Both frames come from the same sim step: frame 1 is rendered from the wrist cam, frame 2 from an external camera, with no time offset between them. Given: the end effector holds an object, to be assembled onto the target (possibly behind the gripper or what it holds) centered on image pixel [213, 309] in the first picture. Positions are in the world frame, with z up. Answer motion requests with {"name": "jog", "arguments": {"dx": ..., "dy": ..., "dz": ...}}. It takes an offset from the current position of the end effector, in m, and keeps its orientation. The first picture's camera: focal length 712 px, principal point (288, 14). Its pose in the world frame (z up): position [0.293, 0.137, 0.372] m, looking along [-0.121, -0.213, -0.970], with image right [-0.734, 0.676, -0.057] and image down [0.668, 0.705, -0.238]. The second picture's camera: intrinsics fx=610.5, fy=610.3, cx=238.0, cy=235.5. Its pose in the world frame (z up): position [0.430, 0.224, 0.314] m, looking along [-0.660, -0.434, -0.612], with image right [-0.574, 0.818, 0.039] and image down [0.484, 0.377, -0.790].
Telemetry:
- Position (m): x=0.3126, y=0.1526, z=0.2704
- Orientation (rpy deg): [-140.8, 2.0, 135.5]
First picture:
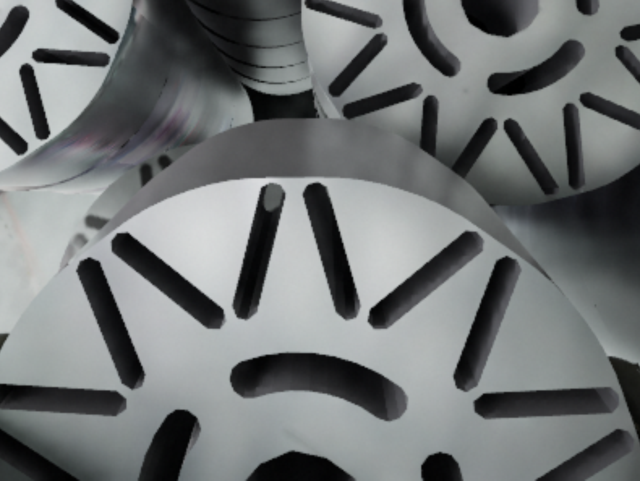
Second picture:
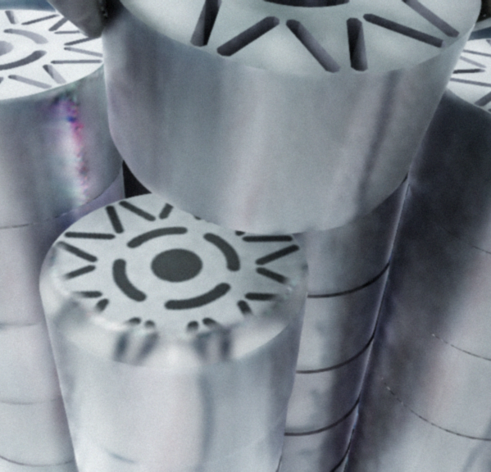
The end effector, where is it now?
x=0.3126, y=0.1526, z=0.2704
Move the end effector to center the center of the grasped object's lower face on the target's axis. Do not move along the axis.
{"name": "jog", "arguments": {"dx": 0.0180, "dy": -0.0140, "dz": 0.0000}}
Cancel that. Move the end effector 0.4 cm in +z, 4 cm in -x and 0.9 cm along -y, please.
{"name": "jog", "arguments": {"dx": -0.0400, "dy": -0.0090, "dz": 0.0040}}
